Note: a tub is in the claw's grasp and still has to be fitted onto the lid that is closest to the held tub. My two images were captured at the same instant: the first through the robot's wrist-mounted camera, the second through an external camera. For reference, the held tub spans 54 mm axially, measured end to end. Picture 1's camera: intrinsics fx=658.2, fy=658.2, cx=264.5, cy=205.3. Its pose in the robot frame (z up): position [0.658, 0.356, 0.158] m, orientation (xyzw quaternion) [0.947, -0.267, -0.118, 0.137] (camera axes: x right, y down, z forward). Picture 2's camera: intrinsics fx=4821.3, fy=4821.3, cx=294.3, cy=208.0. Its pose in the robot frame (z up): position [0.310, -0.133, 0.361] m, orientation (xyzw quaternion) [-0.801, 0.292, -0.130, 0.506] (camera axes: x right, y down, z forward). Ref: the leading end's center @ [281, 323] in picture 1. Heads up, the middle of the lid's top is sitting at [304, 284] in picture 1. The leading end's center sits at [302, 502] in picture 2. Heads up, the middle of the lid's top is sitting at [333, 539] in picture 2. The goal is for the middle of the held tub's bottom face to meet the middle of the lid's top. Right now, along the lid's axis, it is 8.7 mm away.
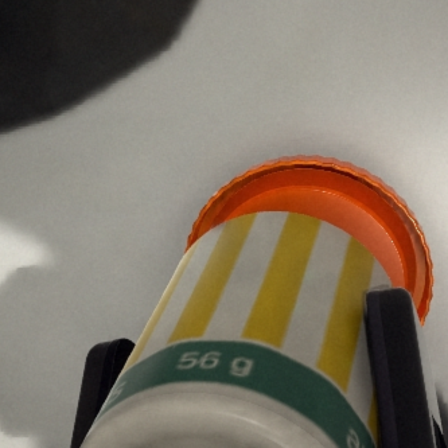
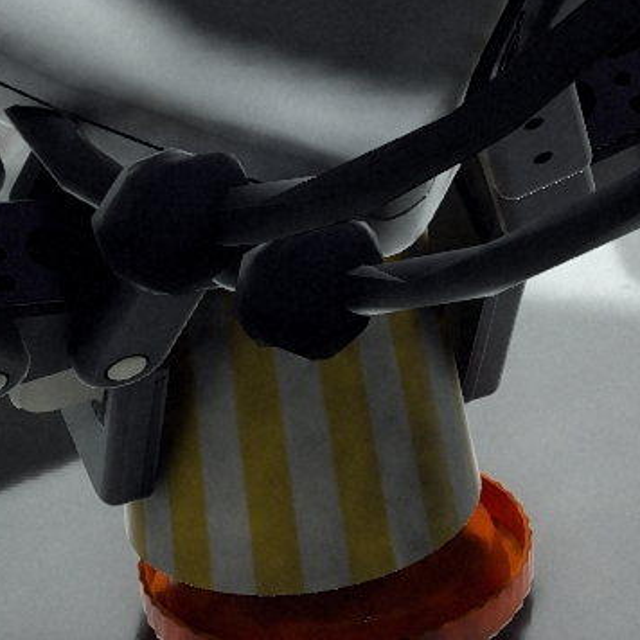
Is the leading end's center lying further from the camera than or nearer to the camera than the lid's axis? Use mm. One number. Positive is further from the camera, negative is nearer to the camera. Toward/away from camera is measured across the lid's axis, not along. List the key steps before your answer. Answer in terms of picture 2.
Picture 2: leading end at [302, 502], lid at [333, 539]
Picture 1: leading end at [281, 323], lid at [304, 284]
Let g be the gap along the axis, d the offset away from picture 2's camera, and s the offset to the right in picture 2
s ≈ -3.5 mm
In picture 2 it looks 5.1 mm out along the axis: 0.86 g + 0.51 d = 5.1
In picture 1 it looks 8.5 mm out along the axis: 0.44 g - 0.89 d - 0.14 s = 8.5
Solving: g = 8.7 mm, d = -4.7 mm
Answer: -4.7

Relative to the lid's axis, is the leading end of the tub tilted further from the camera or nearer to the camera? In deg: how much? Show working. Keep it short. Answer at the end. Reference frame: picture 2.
Leading end at [302, 502]
20 mm back along its center line: [284, 366]
If it were straight, that would be at [289, 367]
The difference has a component of 1.4 px further from the camera
At about 3.8 px/mm, that's 1.4 / 3.8 = 0.4 mm
Its back end leans asin(0.4 / 20) = 1° that way, so its leading end points nearer to the camera
Answer: 1 degree nearer

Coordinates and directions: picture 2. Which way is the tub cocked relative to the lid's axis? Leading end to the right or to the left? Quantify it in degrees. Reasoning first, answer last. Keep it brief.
Leading end at [302, 502]
20 mm back along its center line: [284, 366]
If it were straight, that would be at [289, 367]
The difference has a component of 4.5 px to the left
At about 7.87 px/mm, that's 4.5 / 7.87 = 0.6 mm
Its back end leans asin(0.6 / 20) = 2° that way, so its leading end points to the right
Answer: 2 degrees right
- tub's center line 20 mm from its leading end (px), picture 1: [262, 379]
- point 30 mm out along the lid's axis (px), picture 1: [286, 364]
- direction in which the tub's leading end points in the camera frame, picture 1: [0.18, -0.30, 0.94]
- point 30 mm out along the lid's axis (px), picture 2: [313, 338]
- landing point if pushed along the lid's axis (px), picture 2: [308, 560]
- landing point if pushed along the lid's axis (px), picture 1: [286, 302]

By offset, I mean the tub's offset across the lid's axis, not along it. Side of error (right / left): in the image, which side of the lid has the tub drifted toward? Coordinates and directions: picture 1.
Left

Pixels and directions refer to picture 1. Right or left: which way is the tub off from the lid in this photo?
It's off to the left.
